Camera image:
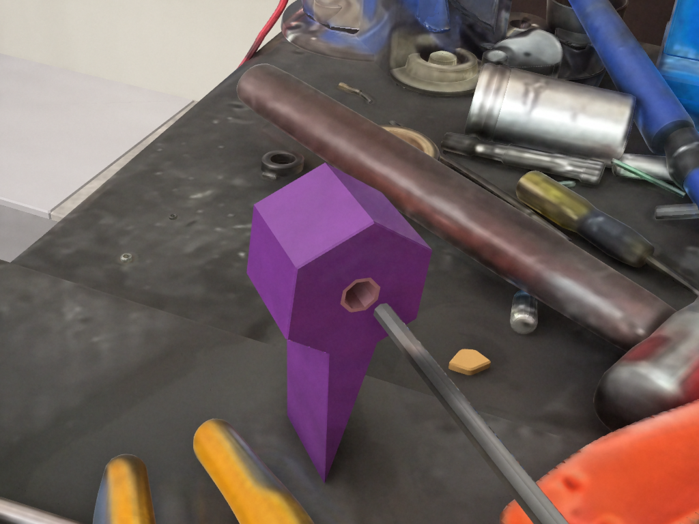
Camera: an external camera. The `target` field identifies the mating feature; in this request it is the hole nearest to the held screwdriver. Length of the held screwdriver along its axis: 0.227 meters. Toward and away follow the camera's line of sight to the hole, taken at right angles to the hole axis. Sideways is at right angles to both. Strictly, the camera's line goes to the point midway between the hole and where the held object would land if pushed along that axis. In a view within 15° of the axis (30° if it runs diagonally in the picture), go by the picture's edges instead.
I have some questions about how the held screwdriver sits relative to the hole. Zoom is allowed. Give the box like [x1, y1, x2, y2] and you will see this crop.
[320, 240, 480, 400]
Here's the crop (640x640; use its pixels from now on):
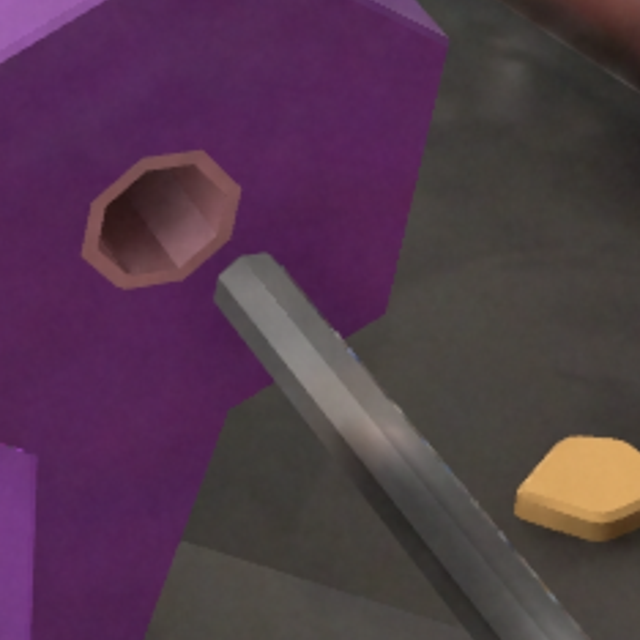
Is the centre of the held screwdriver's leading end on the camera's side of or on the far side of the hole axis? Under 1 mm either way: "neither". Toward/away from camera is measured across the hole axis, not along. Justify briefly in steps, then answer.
Leading end at [245, 280], hole at [161, 221]
Gap along the axis ≈ 9.5 mm
Pushed straight in, it lands at [184, 197]
Its miss has a component of 6.0 px towards the camera
Scale that way ≈ 10.38 px/mm
Offset = 6.0 / 10.38 = 0.6 mm
So: neither
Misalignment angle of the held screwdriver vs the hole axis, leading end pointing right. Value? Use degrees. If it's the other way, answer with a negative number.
-2
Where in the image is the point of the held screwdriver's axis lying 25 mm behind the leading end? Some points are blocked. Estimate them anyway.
[433, 512]
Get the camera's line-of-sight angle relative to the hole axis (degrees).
45 degrees
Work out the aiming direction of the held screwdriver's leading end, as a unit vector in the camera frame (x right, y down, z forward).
[-0.43, -0.53, 0.73]
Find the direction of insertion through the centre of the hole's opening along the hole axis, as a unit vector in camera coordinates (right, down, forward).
[-0.41, -0.55, 0.73]
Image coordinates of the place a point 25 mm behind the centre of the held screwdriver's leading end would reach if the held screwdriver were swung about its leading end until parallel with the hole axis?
[424, 521]
